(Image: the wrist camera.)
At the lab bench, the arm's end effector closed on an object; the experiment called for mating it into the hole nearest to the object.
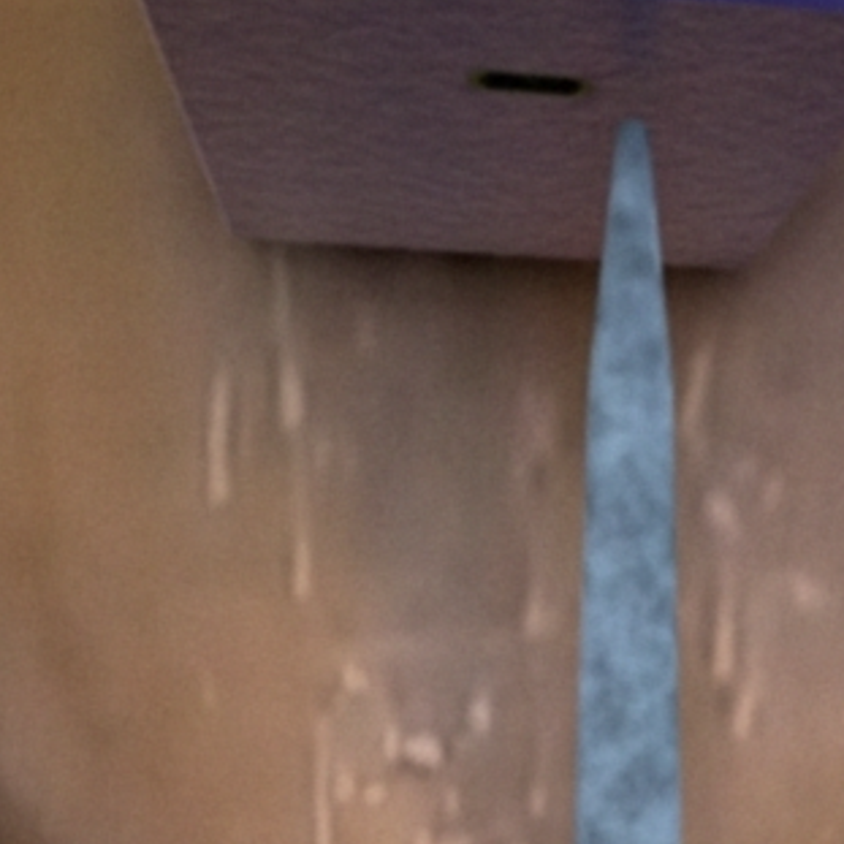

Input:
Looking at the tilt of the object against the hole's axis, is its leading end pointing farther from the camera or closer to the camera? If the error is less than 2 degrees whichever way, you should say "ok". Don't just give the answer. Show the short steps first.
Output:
If it were straight, the object would be seen about 73° from end-on
It's seen about 64° from end-on
Its back end leans 73 - 64 = 9° closer to the camera, so its leading end points farther from the camera
=> Farther
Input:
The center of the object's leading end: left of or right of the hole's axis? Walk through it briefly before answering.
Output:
Leading end at [632, 129], hole at [530, 83]
Gap along the axis ≈ 1.9 mm
Pushed straight in, it lands at [633, 83]
Its miss has a component of 102.6 px right
Scale that way ≈ 18.47 px/mm
Offset = 102.6 / 18.47 = 5.6 mm
=> Right
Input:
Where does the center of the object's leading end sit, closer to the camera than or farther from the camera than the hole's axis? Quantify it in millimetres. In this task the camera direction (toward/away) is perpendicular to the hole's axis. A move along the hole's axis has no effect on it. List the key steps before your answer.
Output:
Leading end at [632, 129], hole at [530, 83]
Gap along the axis ≈ 1.9 mm
Pushed straight in, it lands at [633, 83]
Its miss has a component of 3.8 px closer to the camera
Scale that way ≈ 7.73 px/mm
Offset = 3.8 / 7.73 = 0.5 mm
=> 0.5 mm closer
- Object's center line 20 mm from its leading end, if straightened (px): [625, 556]
